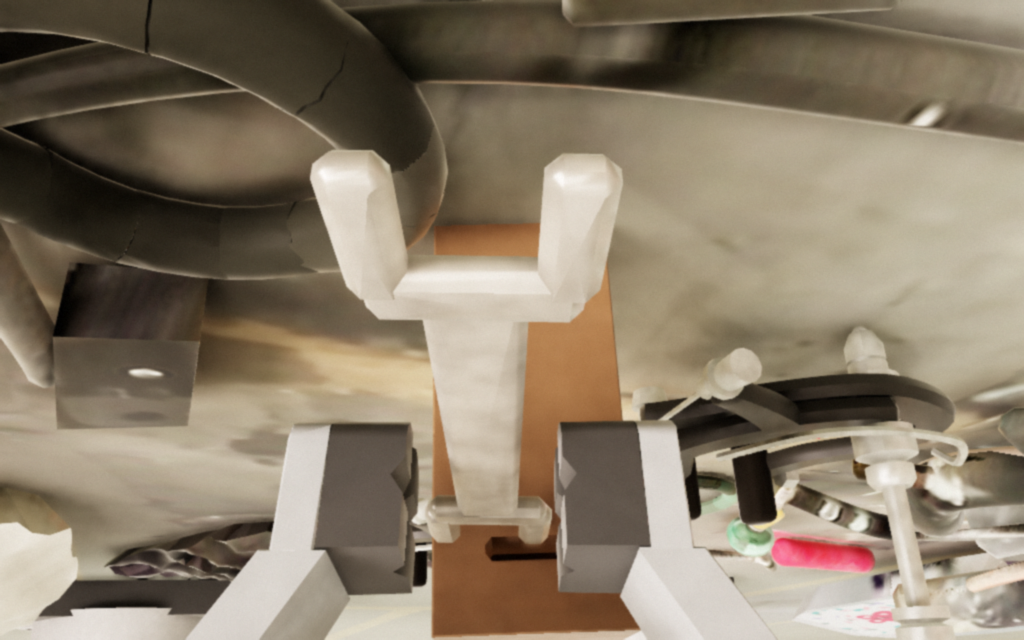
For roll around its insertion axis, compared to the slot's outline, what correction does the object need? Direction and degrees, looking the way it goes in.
Counterclockwise 3°

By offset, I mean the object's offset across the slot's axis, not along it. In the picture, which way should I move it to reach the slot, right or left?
right

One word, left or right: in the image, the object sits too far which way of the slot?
left

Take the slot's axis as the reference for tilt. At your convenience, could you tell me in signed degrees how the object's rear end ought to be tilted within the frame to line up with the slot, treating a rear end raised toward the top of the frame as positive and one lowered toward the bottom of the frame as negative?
-3°

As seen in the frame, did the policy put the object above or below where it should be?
Below

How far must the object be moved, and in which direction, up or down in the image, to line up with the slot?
0.7 mm up
